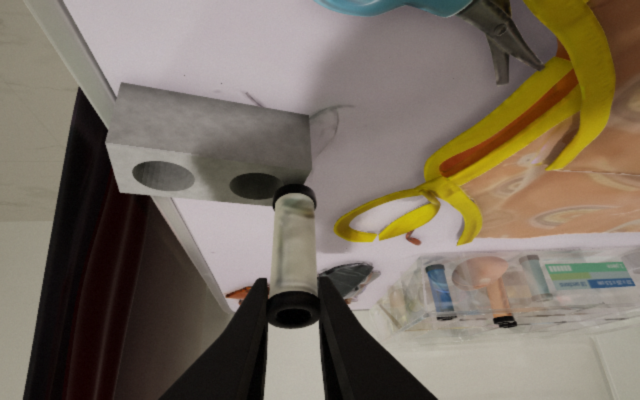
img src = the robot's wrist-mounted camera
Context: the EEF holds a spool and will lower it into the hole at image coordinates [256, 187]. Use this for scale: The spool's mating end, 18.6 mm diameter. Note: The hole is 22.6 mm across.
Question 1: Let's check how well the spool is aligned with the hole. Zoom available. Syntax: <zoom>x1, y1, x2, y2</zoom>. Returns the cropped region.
<zoom>190, 130, 460, 400</zoom>
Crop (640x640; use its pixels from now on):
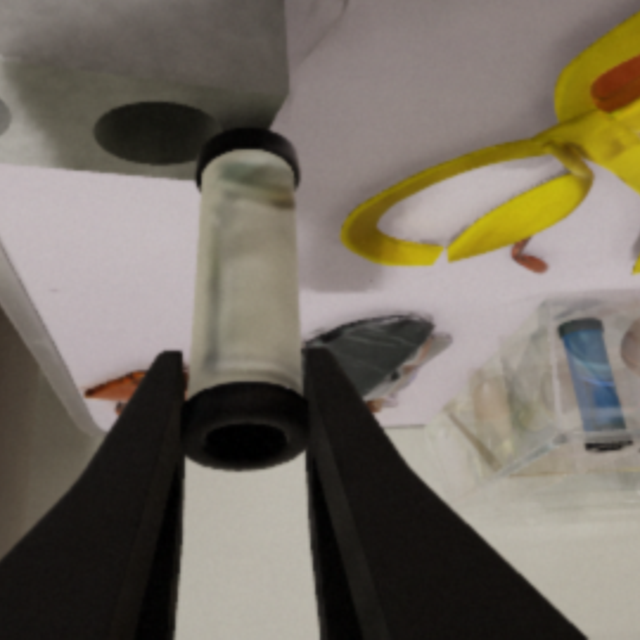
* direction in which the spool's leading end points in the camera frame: [-0.07, -0.73, 0.68]
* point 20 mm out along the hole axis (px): [156, 239]
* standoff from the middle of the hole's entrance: 3.9 mm
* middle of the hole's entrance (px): [158, 135]
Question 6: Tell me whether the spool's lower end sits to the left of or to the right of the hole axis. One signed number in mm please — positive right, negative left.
15.8
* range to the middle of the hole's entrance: 15.5 cm
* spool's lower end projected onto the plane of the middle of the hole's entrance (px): [247, 143]
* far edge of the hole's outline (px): [161, 165]
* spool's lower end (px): [247, 161]
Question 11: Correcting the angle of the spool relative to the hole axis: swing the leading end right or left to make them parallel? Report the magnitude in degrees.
1 degree left
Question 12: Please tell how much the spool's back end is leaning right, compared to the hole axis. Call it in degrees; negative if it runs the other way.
-1
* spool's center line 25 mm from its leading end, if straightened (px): [252, 293]
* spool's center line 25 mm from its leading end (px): [251, 274]
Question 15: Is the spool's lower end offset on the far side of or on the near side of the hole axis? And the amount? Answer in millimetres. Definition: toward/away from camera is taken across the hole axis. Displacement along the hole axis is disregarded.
2.9 mm to the far side
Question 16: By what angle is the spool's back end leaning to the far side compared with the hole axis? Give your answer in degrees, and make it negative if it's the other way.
-15
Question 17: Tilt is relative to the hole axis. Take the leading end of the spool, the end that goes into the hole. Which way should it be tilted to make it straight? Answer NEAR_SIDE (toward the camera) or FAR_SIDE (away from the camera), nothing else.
NEAR_SIDE
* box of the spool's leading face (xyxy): [196, 125, 298, 195]
